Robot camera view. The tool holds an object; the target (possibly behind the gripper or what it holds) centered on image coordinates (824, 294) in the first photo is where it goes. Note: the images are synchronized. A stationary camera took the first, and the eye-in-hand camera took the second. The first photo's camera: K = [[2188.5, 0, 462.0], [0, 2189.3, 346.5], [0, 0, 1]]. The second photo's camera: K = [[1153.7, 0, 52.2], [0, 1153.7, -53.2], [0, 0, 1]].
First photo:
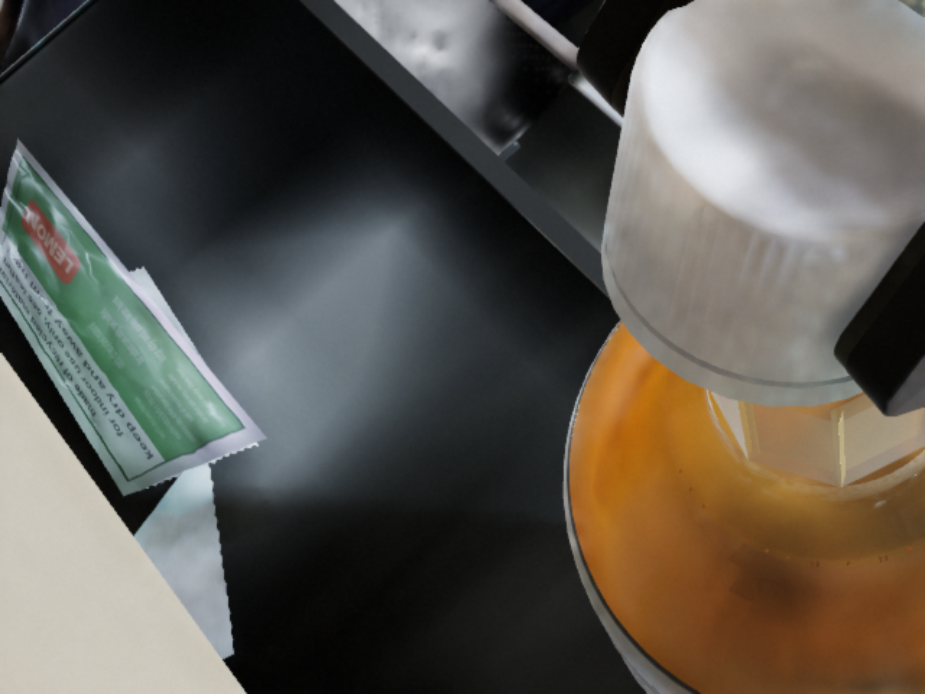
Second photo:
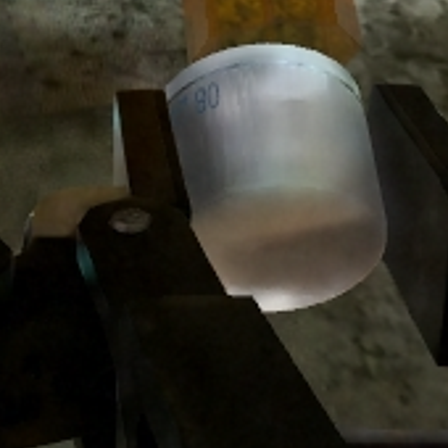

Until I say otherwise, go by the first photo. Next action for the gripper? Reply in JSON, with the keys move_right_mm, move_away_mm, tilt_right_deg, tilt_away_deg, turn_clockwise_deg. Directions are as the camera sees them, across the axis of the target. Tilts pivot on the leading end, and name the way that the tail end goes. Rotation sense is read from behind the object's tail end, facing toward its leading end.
{"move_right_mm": 5.2, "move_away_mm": 0.0, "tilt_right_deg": -13, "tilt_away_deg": -14, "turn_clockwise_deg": 0}
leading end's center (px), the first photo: (766, 269)
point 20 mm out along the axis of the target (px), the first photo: (821, 211)
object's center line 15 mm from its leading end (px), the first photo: (797, 168)
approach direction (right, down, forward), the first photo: [0.17, 0.34, 0.93]
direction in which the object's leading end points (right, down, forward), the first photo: [-0.06, 0.56, 0.83]
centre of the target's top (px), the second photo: (274, 58)
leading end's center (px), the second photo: (256, 115)
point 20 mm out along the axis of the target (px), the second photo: (294, 187)
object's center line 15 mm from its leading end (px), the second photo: (269, 197)
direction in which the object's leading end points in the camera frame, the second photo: [0.02, -0.65, 0.76]
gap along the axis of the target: 7.4 mm
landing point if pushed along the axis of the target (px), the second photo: (250, 70)
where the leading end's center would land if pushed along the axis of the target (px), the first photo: (769, 298)
